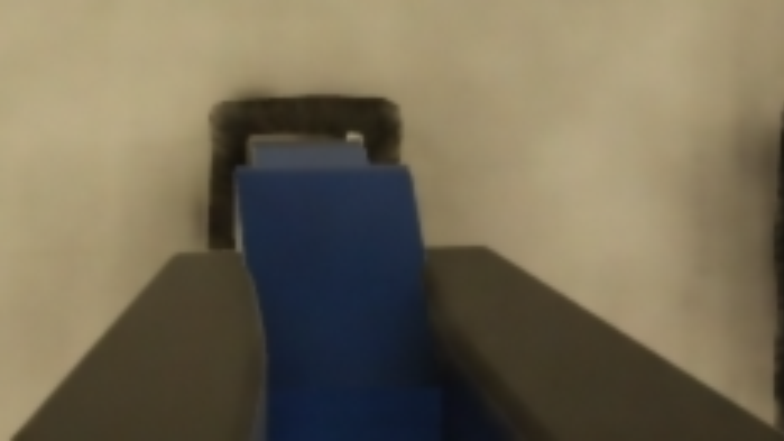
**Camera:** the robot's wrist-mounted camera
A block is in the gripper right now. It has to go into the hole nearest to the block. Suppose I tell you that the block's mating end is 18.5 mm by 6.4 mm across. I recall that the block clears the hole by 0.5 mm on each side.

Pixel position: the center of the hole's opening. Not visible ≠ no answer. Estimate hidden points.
(305, 285)

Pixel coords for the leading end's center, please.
(307, 291)

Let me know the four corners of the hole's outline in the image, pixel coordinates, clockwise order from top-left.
(245, 133), (364, 132), (365, 435), (247, 437)

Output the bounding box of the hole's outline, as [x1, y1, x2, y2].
[245, 132, 365, 437]

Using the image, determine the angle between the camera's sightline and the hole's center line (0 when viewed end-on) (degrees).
17 deg

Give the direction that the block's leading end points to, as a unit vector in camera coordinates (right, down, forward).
[-0.01, -0.13, 0.99]

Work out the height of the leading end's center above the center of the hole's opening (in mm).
7.6 mm

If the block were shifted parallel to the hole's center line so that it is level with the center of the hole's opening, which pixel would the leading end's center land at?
(297, 257)

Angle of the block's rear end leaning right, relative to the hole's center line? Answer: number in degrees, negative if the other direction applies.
-1

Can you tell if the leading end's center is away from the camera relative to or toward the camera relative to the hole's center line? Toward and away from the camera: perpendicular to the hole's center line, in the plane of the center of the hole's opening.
Toward

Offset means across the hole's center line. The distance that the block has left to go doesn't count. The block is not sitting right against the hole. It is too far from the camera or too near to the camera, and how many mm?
Too near to the camera, by 1.9 mm.

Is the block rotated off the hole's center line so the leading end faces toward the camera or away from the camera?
Toward
